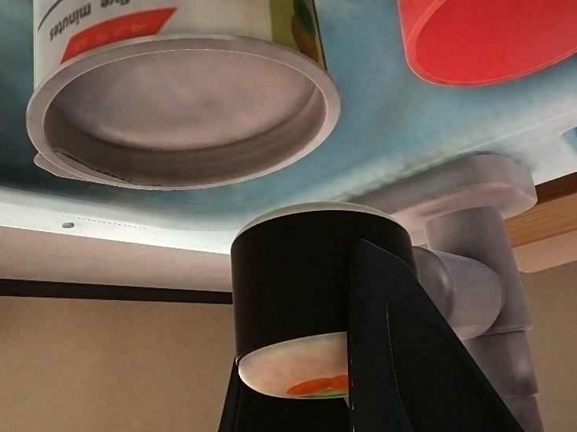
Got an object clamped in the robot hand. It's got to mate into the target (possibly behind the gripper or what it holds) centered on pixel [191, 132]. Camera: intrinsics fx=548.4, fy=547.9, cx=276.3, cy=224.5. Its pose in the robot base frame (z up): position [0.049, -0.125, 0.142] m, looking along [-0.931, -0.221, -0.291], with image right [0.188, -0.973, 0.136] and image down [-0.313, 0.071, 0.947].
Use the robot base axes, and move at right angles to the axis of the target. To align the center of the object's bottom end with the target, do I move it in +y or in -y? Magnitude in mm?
24.4 mm +y
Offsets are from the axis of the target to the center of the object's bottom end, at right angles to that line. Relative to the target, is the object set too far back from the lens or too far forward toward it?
Too far back from the lens, 1.0 mm.
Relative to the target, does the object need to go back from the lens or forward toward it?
Forward toward the lens, 1.0 mm.
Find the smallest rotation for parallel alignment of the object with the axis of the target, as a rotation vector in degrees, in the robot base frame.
[5, -10, 0]
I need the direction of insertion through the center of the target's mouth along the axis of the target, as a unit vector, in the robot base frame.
[0.00, 0.00, -1.00]
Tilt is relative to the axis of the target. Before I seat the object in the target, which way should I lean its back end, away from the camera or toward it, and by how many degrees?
Away from the camera, by 11 degrees.
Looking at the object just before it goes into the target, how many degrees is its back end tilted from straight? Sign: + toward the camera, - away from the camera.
+11°
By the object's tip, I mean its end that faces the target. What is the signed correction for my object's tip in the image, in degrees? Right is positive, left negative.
-3°
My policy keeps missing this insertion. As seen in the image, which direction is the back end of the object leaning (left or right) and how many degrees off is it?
Left, 3 degrees
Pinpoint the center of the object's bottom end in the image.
(319, 229)
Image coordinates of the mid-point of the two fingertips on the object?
(324, 278)
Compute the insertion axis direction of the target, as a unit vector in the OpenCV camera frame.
[-0.14, -0.95, 0.29]
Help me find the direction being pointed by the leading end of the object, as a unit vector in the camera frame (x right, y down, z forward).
[-0.09, -0.88, 0.46]
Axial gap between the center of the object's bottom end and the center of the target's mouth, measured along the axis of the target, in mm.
25.7 mm
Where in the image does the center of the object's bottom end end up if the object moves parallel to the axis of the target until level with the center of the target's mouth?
(301, 120)
